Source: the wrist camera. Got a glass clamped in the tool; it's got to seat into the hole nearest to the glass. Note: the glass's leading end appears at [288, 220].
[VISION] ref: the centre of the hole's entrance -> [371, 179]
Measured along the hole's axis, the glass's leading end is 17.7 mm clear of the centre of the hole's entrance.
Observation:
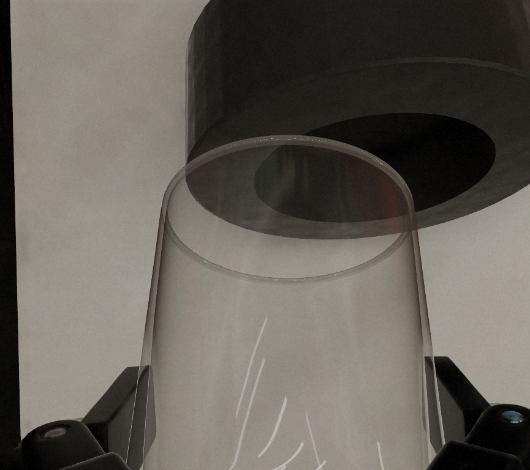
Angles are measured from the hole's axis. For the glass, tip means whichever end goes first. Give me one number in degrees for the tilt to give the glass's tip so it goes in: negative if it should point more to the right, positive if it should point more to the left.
+2°
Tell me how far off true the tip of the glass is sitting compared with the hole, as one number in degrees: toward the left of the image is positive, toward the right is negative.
-2°
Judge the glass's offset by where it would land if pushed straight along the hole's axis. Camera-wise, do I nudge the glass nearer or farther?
farther
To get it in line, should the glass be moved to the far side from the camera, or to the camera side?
To the far side from the camera, 13 mm.
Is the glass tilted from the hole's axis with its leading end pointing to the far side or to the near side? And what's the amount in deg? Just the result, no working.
14° to the far side
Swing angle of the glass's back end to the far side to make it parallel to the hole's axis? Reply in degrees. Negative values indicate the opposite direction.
+14
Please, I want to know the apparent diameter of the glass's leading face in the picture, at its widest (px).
251
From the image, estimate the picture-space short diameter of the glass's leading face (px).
145
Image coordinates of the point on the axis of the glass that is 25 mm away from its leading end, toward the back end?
[288, 288]
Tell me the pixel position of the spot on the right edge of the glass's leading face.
[413, 211]
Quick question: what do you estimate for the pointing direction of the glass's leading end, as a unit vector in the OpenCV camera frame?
[-0.01, -0.84, 0.55]
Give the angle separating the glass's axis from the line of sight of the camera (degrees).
55
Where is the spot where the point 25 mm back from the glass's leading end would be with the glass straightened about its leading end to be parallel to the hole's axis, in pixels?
[293, 294]
